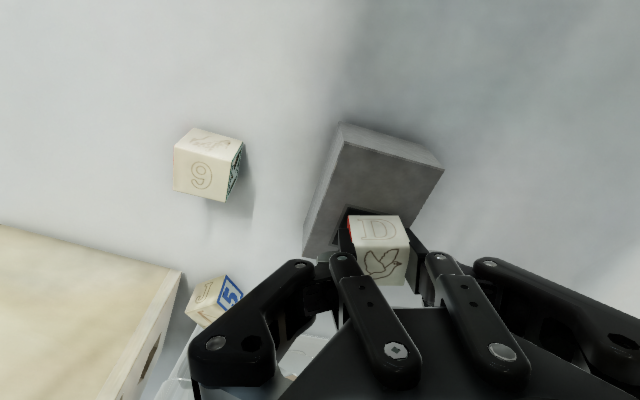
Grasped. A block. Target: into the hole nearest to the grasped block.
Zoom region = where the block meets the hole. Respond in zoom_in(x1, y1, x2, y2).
zoom_in(300, 170, 440, 310)
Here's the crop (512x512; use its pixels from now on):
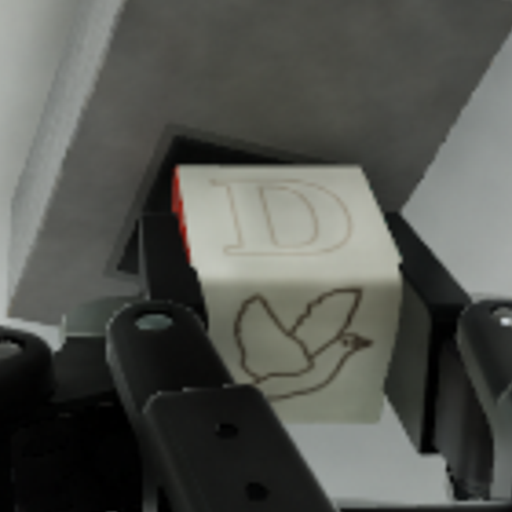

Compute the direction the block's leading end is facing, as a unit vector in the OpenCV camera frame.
[0.00, -0.50, 0.87]

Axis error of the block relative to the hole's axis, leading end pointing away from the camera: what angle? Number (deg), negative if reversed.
4

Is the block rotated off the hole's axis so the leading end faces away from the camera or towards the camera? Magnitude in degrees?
Away, 4 degrees

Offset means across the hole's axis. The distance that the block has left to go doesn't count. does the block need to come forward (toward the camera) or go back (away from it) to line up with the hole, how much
forward, 2.0 mm

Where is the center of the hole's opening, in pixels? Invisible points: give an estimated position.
(230, 225)

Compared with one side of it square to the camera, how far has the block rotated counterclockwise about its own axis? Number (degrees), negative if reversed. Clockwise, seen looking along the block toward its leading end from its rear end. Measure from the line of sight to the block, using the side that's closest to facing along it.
-16

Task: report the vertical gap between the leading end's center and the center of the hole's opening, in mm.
1.7 mm

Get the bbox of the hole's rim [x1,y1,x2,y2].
[115, 134, 351, 305]

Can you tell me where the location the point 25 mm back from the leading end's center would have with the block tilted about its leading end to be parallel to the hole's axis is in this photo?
(287, 342)

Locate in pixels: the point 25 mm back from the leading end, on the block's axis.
(284, 335)

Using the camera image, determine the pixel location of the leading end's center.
(259, 234)

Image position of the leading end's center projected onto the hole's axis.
(231, 231)

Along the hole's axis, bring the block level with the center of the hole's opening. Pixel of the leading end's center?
(257, 228)

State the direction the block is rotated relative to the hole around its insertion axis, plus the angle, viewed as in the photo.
counterclockwise, 17°

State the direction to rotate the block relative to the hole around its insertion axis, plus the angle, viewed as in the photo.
clockwise, 17°
